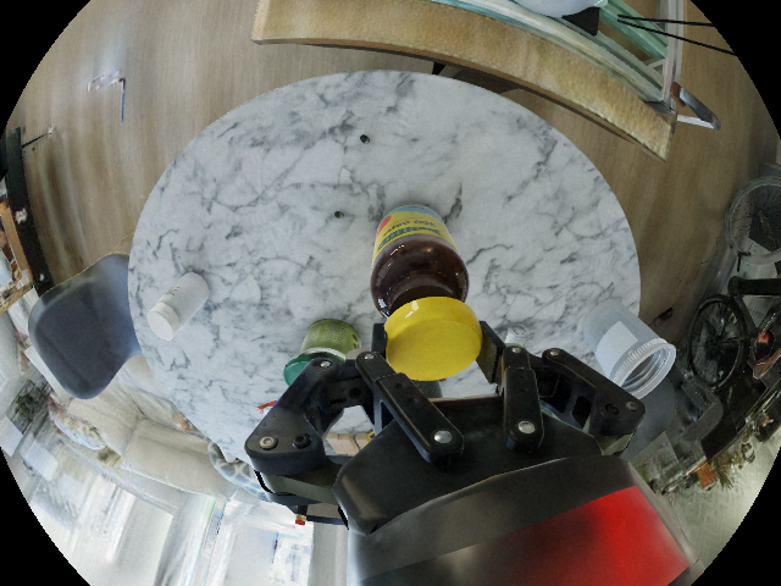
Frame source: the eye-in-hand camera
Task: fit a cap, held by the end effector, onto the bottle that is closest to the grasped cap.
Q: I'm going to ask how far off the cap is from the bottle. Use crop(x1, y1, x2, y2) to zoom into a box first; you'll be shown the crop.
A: crop(360, 220, 530, 390)
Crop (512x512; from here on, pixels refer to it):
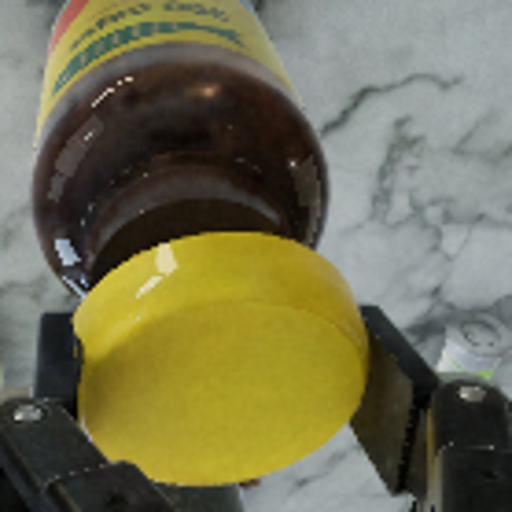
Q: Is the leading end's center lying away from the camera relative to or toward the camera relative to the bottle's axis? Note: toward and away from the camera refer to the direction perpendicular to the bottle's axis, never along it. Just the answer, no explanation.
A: Toward
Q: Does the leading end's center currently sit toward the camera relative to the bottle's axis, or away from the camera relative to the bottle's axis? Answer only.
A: Toward
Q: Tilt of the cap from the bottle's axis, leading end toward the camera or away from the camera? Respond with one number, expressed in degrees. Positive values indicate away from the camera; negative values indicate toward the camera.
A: -7.4
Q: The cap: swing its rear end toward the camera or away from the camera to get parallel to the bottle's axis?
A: Toward
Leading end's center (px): (214, 345)
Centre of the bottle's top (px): (196, 292)
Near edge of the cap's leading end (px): (196, 233)
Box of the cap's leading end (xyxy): [66, 230, 357, 434]
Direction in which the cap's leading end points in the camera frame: [-0.03, -0.62, 0.78]
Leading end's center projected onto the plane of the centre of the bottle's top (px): (198, 256)
